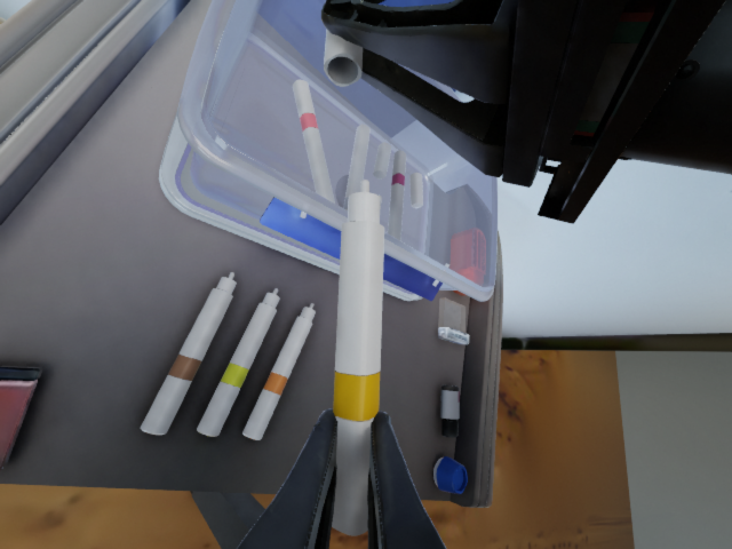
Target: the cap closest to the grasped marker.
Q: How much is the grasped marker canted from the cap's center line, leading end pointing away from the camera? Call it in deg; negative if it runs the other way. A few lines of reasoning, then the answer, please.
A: If it were straight, the grasped marker would be seen about 59° from end-on
It's seen about 66° from end-on
Its tail end leans 66 - 59 = 7° away from the camera, so its leading end points towards the camera
=> -7
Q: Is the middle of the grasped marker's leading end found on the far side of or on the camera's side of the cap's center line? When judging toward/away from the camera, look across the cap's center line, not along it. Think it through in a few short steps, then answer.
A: Leading end at [365, 179], cap at [342, 70]
Gap along the axis ≈ 43.6 mm
Pushed straight in, it lands at [368, 70]
Its miss has a component of 2.4 px towards the camera
Scale that way ≈ 2.46 px/mm
Offset = 2.4 / 2.46 = 1.0 mm
=> Camera's side
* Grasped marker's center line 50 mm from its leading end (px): [359, 336]
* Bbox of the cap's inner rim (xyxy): [327, 56, 358, 83]
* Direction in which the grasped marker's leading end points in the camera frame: [0.04, -0.99, 0.12]
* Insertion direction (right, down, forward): [0.03, -0.97, 0.24]
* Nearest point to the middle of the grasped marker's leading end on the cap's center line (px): [336, 179]
